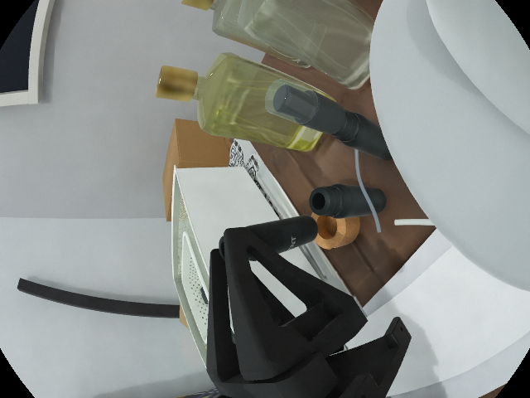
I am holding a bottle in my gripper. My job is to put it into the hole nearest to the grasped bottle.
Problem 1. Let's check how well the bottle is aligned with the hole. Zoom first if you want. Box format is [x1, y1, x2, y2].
[230, 170, 360, 300]
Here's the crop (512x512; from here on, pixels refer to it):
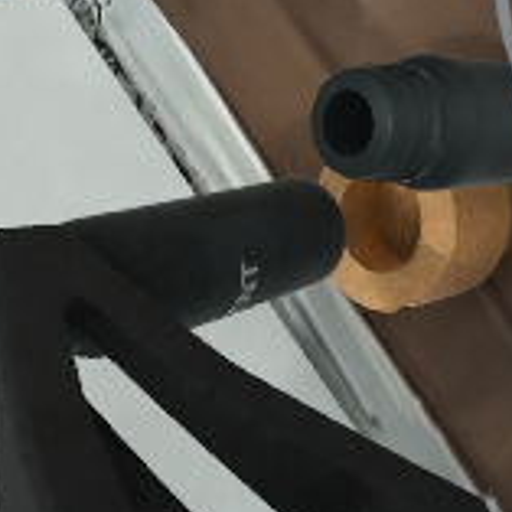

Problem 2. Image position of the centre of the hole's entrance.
[378, 220]

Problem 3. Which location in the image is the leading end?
[304, 229]

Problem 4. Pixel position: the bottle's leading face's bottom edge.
[313, 282]

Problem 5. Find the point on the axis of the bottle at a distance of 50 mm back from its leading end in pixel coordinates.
[133, 276]

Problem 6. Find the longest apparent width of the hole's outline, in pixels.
107 px

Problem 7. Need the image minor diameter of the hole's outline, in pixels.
82 px

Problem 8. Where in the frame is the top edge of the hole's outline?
[371, 167]

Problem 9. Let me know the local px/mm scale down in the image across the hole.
4.3

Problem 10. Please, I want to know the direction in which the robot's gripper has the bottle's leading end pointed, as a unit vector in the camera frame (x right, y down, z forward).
[0.74, -0.06, 0.67]

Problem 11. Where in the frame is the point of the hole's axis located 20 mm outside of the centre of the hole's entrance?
[321, 227]

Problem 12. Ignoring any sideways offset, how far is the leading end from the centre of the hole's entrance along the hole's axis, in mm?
23 mm

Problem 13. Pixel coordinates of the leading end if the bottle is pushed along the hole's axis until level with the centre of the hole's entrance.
[372, 220]

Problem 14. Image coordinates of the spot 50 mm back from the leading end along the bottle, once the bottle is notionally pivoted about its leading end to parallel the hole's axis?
[109, 251]

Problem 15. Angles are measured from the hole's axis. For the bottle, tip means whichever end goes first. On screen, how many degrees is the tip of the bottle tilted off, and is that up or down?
5°, up

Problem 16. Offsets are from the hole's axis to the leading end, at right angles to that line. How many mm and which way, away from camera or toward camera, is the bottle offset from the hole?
2 mm away from the camera.

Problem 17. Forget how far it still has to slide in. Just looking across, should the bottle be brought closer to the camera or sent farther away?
closer

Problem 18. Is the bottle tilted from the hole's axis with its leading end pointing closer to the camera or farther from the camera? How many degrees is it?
Farther, 7°

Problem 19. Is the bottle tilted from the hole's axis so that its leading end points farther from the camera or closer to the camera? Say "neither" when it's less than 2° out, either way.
Farther
